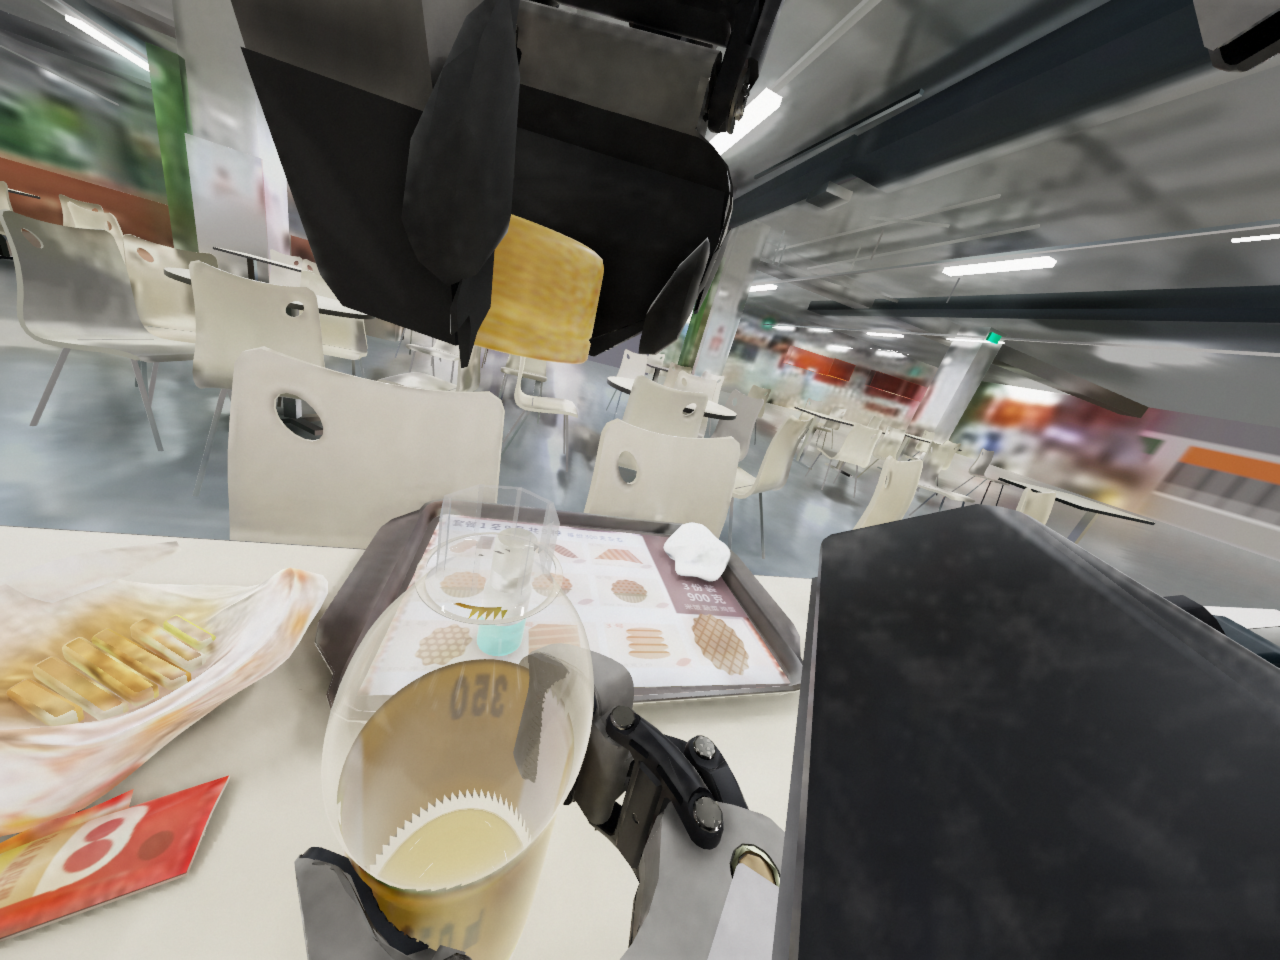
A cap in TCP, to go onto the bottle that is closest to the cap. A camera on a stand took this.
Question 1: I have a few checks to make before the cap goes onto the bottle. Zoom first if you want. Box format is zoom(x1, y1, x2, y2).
zoom(240, 200, 780, 740)
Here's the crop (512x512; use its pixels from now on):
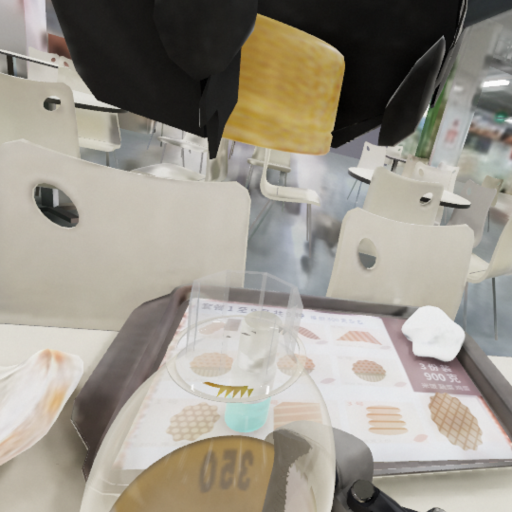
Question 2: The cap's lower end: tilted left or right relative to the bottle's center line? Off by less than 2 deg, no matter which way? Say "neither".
neither
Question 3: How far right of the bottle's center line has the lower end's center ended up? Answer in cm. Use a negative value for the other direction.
-0.38
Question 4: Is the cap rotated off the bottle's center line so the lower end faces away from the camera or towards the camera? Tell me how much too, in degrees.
away, 1 deg
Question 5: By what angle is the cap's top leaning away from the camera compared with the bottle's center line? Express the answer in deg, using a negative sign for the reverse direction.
-1
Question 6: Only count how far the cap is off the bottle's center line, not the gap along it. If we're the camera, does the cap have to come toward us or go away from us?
toward us
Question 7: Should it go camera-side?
Yes.
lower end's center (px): x=251, y=133
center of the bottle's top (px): x=249, y=293
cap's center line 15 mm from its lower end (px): x=263, y=43
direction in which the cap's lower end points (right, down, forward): [-0.26, 0.89, 0.37]
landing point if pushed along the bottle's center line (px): x=231, y=286
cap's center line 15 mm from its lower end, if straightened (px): x=263, y=43
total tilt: 1 deg
